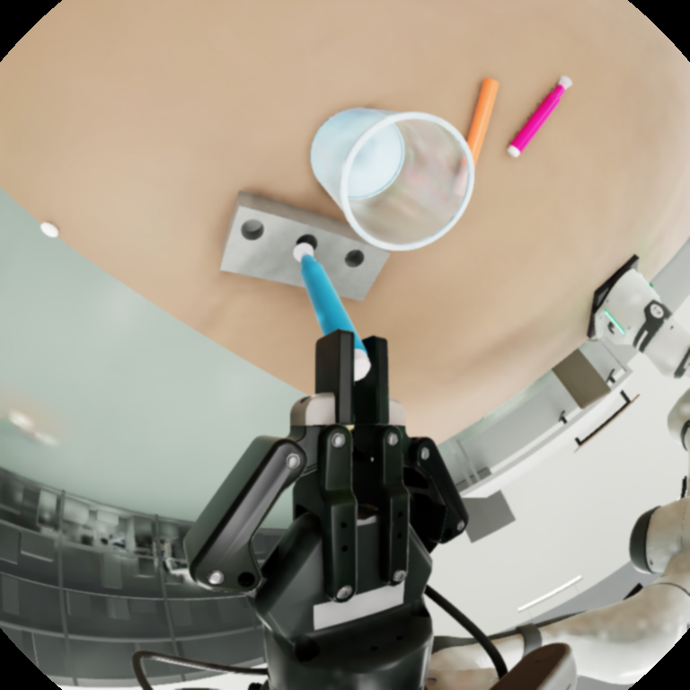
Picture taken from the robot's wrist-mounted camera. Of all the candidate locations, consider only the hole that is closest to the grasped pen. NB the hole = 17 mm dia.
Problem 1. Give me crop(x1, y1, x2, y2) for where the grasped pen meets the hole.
crop(240, 210, 340, 310)
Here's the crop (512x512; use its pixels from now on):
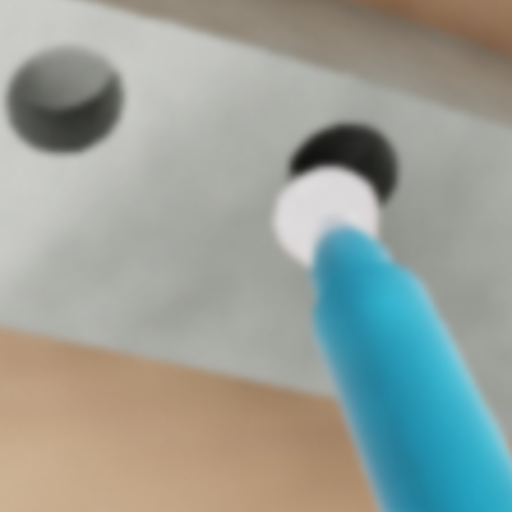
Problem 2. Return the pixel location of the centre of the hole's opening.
[343, 174]
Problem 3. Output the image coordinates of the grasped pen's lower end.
[324, 211]
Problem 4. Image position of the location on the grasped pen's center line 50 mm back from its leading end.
[396, 372]
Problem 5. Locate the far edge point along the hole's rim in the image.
[362, 219]
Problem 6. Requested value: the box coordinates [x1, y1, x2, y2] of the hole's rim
[287, 124, 398, 223]
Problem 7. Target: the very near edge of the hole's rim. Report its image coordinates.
[324, 128]
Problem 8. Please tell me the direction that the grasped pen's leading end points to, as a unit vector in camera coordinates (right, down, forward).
[-0.28, -0.63, 0.72]
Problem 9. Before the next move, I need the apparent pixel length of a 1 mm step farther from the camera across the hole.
5.7
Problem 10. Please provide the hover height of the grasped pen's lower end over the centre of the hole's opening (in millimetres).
13 mm
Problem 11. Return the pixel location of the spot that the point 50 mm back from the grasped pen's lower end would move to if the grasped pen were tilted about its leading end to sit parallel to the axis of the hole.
[402, 402]
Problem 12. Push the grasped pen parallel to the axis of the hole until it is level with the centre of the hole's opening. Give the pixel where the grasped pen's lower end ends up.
[308, 172]
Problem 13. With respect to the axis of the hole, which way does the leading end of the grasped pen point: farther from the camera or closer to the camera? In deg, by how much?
Farther, 5°
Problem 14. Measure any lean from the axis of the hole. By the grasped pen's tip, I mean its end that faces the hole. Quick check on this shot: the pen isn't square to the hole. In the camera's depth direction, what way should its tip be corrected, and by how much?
Toward the camera, 5°
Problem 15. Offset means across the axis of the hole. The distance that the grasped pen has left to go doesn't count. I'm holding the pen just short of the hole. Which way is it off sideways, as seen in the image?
Left.
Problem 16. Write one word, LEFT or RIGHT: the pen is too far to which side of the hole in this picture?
LEFT
